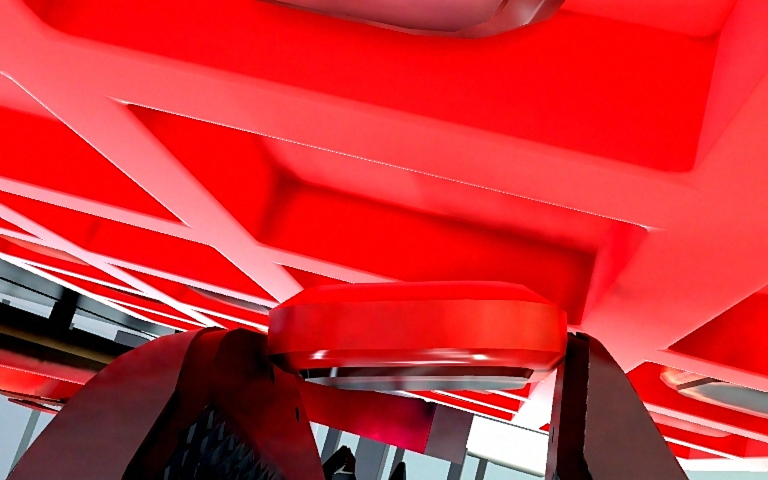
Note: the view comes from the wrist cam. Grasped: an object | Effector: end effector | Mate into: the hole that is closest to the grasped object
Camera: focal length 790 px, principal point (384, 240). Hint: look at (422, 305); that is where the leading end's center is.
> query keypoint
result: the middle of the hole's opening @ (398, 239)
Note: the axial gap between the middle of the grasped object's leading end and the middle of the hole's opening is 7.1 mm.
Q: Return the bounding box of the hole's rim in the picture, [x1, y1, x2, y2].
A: [119, 103, 662, 328]

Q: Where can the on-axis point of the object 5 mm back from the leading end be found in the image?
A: (422, 346)

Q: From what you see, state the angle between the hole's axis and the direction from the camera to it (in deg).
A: 76

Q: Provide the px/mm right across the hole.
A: 8.0

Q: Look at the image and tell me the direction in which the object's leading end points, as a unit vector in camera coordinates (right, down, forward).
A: [0.00, -0.97, 0.23]

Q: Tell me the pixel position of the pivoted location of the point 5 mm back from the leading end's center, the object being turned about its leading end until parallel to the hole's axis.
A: (411, 345)

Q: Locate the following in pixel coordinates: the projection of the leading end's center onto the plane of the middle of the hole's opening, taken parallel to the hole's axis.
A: (437, 251)

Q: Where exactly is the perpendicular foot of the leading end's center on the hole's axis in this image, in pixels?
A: (383, 293)

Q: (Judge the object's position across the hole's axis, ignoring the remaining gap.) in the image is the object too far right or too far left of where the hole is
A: too far right

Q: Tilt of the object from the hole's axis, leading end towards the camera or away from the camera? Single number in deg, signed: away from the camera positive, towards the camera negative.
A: 0

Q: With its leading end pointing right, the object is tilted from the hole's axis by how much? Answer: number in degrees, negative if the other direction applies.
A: -16
